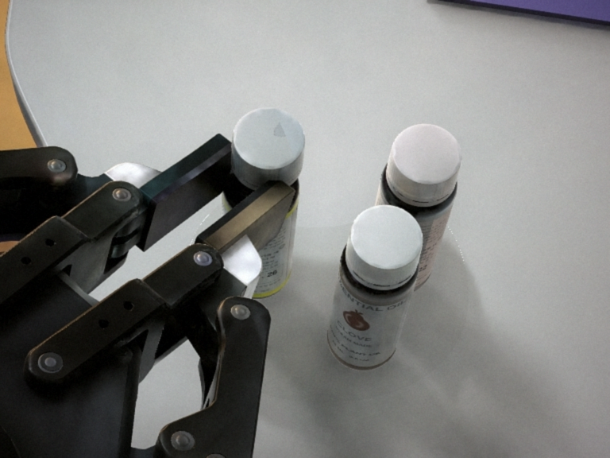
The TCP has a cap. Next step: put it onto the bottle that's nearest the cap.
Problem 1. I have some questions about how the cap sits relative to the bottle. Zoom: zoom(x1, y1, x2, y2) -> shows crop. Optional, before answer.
zoom(190, 100, 320, 230)
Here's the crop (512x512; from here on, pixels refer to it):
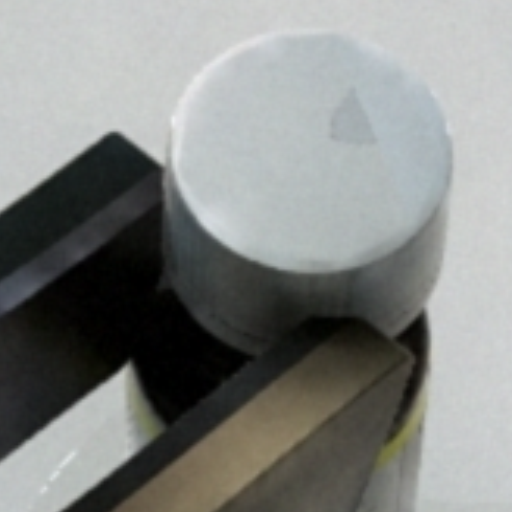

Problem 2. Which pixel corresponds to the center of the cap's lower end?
[302, 239]

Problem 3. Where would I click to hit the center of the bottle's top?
[283, 276]

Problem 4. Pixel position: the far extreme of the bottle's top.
[289, 183]

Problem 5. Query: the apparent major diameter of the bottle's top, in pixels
213

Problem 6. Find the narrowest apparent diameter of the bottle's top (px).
184

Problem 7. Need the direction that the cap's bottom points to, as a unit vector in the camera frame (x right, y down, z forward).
[-0.07, 0.44, 0.89]

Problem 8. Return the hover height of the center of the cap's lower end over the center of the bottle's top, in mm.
2.8

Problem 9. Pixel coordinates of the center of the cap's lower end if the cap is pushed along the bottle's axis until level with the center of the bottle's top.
[301, 257]

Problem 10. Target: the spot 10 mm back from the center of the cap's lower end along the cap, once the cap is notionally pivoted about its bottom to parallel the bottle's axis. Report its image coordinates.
[307, 172]

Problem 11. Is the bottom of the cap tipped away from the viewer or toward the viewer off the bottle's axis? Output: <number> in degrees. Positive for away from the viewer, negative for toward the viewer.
0.5

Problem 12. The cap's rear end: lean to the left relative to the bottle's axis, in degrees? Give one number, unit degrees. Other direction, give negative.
-0.7

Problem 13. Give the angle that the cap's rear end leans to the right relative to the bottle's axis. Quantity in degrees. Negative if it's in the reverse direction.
0.7

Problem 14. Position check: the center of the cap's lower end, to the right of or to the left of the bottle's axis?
right

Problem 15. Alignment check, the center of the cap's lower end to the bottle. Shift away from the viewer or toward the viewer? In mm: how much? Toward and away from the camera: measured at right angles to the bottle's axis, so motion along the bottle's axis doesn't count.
1.7 mm toward

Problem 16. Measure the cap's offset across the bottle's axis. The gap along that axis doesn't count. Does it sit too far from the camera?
Yes.
